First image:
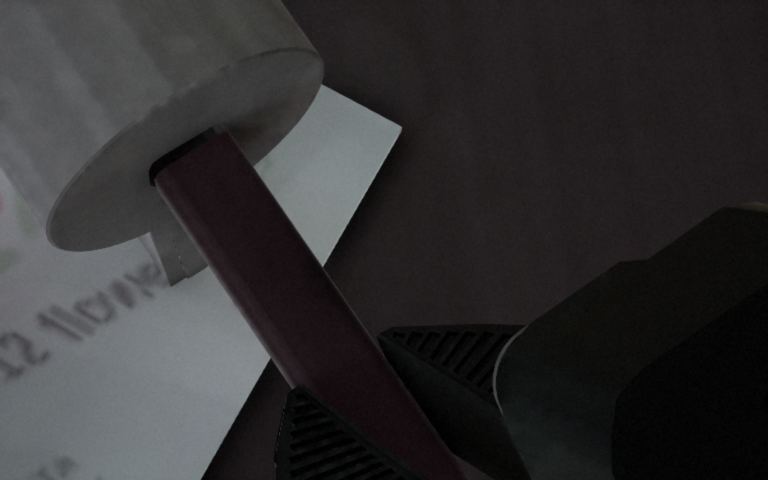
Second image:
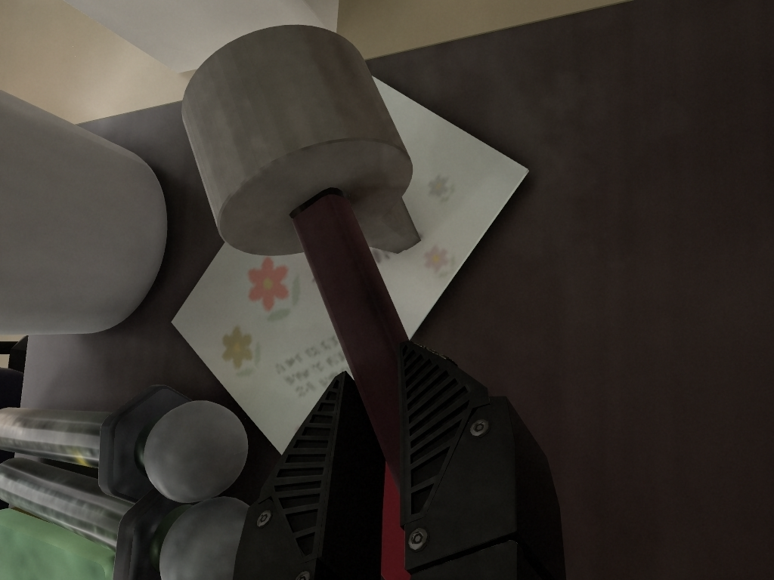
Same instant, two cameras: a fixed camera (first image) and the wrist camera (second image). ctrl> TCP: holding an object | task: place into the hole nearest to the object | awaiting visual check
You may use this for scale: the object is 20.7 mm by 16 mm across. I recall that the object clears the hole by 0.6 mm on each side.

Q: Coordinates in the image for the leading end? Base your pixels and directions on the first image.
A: (193, 161)

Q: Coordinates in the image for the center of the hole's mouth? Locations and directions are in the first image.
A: (189, 154)

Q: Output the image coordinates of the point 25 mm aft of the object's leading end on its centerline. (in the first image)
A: (252, 247)

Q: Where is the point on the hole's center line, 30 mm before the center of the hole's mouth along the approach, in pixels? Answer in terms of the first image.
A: (259, 256)

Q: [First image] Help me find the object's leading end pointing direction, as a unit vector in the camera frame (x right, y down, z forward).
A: [-0.56, -0.80, 0.21]

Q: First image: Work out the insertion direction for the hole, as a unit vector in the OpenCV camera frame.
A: [-0.56, -0.79, 0.24]

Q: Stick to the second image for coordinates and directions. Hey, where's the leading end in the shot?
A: (320, 211)

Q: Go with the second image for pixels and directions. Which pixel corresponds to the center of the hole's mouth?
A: (320, 206)

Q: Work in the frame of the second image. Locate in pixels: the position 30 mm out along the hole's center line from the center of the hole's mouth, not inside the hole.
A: (347, 275)

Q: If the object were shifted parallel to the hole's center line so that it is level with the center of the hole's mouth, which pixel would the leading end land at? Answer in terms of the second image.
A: (318, 206)

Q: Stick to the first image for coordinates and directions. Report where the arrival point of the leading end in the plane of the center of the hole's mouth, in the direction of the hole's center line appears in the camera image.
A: (188, 154)

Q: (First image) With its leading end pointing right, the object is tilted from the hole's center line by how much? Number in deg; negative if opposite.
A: 0

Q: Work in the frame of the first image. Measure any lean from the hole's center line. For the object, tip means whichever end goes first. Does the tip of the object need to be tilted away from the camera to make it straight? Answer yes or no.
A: yes

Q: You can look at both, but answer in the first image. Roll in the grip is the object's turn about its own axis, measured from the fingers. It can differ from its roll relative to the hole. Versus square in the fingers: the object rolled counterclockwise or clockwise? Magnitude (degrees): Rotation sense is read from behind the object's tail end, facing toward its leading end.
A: Counterclockwise, 8°

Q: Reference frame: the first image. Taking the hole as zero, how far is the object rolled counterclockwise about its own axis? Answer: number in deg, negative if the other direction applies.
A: 5

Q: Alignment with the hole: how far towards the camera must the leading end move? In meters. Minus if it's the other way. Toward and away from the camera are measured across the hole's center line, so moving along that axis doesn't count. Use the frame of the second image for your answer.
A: -0.0004
